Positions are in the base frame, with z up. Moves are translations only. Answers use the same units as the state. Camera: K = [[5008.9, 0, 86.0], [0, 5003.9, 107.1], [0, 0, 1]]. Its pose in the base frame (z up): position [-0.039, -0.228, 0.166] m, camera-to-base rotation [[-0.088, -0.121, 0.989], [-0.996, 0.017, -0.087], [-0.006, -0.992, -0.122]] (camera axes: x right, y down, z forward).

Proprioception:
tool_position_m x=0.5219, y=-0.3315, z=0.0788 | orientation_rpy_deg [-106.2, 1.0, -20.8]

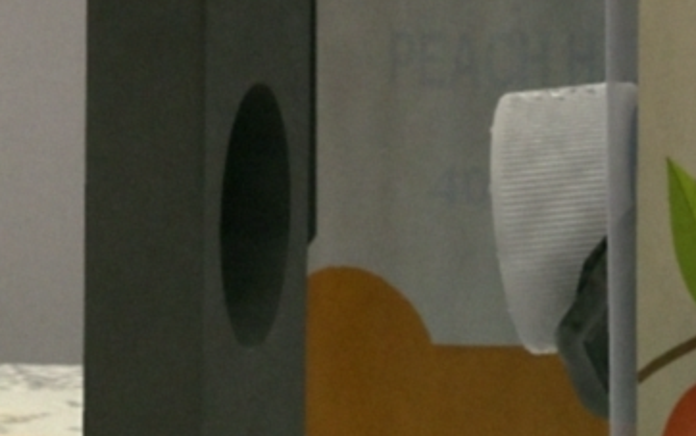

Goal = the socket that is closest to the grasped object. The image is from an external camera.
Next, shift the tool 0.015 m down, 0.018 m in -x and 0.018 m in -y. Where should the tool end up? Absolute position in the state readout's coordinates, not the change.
x=0.5039, y=-0.3495, z=0.0638
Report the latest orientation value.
[-106.2, 1.0, -20.8]
